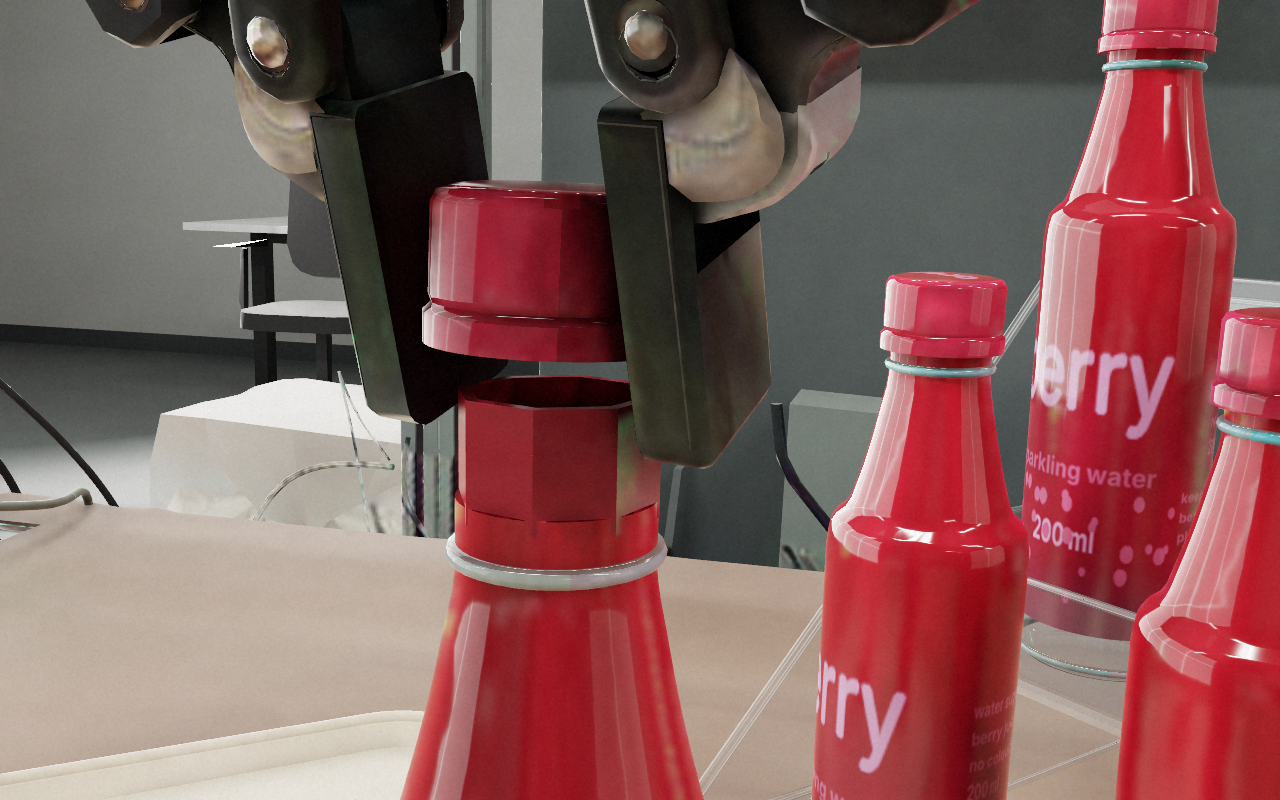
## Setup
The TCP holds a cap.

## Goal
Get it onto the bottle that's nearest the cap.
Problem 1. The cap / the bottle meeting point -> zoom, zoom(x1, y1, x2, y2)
zoom(380, 120, 750, 490)
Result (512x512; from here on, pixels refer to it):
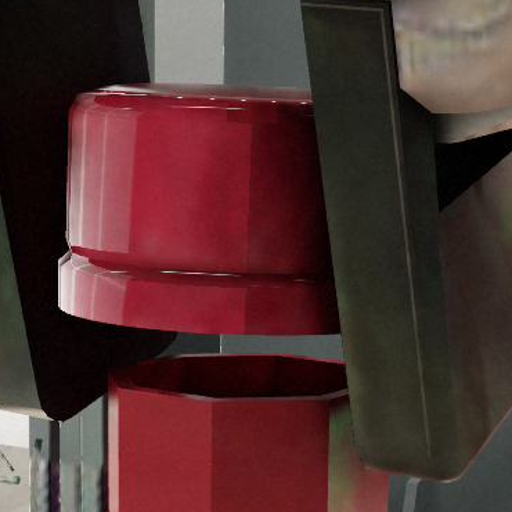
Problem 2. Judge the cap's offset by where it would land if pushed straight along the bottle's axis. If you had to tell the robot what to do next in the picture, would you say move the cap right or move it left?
I'd say move it right.
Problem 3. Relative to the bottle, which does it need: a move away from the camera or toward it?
away
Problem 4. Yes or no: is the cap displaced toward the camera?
Yes
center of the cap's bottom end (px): (238, 309)
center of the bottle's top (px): (247, 375)
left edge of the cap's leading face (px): (58, 302)
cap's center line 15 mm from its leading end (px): (244, 124)
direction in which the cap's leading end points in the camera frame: [-0.04, 0.98, 0.17]
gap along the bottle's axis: 0.0058 m
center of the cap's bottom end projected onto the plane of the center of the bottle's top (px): (237, 378)
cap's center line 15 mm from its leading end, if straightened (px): (240, 124)
